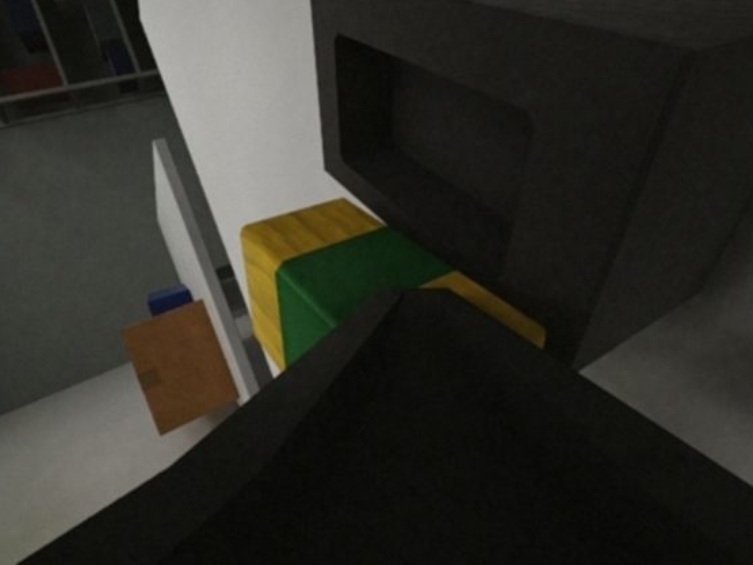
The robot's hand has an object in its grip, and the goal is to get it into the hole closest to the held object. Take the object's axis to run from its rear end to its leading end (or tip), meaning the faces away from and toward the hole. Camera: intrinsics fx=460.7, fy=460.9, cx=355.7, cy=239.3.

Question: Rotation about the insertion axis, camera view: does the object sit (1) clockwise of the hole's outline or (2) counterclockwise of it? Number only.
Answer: 2
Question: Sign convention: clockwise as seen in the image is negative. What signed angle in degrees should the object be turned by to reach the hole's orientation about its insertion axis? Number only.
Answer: -5
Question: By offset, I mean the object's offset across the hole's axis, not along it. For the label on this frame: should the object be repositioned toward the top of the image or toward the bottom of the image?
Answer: Top
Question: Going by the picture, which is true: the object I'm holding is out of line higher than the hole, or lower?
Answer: lower
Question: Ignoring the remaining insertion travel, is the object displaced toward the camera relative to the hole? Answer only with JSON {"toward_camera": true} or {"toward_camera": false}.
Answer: {"toward_camera": false}
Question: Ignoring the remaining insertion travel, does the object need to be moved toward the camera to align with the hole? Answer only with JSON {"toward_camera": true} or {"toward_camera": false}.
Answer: {"toward_camera": true}
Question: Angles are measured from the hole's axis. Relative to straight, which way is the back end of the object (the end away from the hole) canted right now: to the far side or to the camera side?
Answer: Camera side
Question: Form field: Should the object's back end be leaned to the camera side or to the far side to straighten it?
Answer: The back end should be leaned 6° to the far side.
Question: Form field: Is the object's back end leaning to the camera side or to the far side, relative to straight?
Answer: The back end leans 6° to the camera side.
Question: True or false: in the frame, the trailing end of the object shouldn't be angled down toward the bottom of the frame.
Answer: False
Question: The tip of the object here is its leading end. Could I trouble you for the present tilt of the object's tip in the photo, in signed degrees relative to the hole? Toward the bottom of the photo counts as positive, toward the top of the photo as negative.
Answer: +2°
